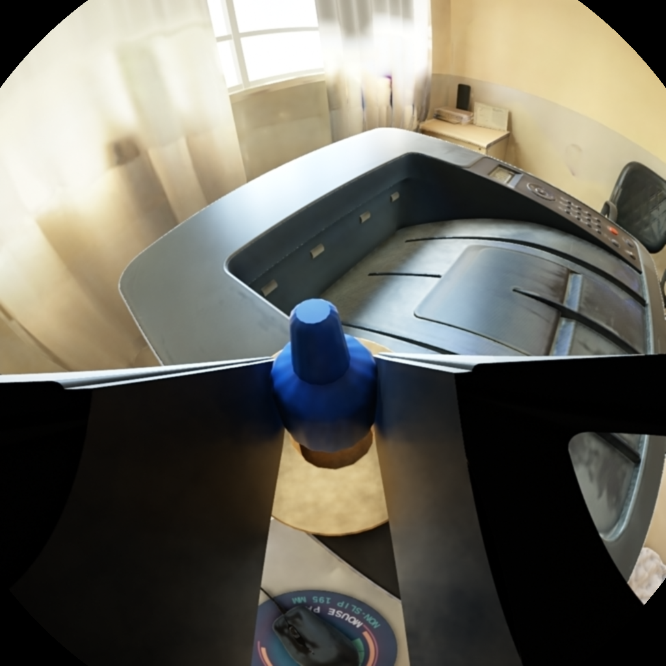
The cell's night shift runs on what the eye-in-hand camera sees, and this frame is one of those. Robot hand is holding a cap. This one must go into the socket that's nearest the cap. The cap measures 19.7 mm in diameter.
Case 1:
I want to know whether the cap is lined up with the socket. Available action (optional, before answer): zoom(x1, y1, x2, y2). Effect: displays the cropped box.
zoom(170, 300, 430, 560)
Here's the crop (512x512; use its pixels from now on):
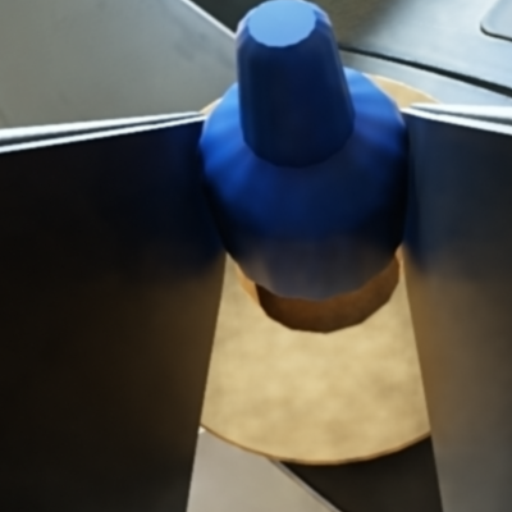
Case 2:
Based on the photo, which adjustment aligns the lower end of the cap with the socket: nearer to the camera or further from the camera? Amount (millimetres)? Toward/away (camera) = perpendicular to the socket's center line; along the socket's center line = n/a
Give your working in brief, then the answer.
Lower end at (313, 210), socket at (319, 247)
Gap along the axis ≈ 21.9 mm
Pushed straight in, it lands at (326, 261)
Its miss has a component of 15.4 px nearer to the camera
Scale that way ≈ 6.7 px/mm
Offset = 15.4 / 6.7 = 2.3 mm
Answer: 2.3 mm further
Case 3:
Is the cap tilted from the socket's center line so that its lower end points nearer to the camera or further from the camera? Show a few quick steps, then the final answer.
Lower end at (313, 210)
20 mm back along its center line: (293, 95)
If it were straight, that would be at (290, 117)
The difference has a component of 21.7 px further from the camera
At about 11.48 px/mm, that's 21.7 / 11.48 = 1.9 mm
Its tail end leans asin(1.9 / 20) = 5° that way, so its lower end points nearer to the camera
Answer: nearer
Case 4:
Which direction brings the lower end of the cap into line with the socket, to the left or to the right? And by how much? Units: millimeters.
0.4 mm left
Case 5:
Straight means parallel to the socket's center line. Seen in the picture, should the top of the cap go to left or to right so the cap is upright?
left
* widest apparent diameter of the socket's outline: 174 px
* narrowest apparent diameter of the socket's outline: 162 px
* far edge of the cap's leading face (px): (293, 133)
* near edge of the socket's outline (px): (341, 331)
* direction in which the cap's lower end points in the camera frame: [0.06, 0.65, 0.76]
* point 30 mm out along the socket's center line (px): (295, 160)
